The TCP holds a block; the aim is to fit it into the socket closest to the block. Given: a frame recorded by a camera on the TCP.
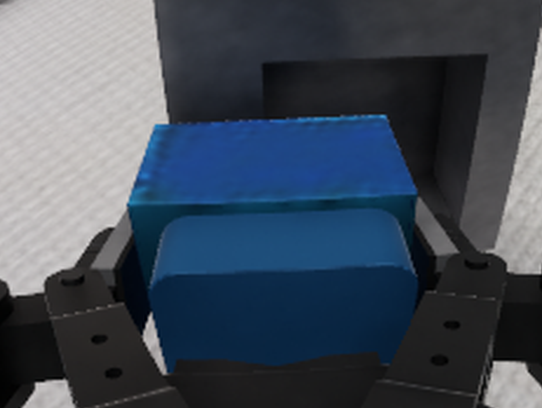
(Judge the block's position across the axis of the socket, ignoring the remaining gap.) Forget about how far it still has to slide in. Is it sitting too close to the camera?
No

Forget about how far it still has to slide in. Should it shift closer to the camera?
Yes

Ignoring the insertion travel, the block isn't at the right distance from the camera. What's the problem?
It's too far from the camera.

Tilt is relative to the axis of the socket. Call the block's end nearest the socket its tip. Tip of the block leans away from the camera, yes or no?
Yes

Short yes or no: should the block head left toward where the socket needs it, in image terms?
No
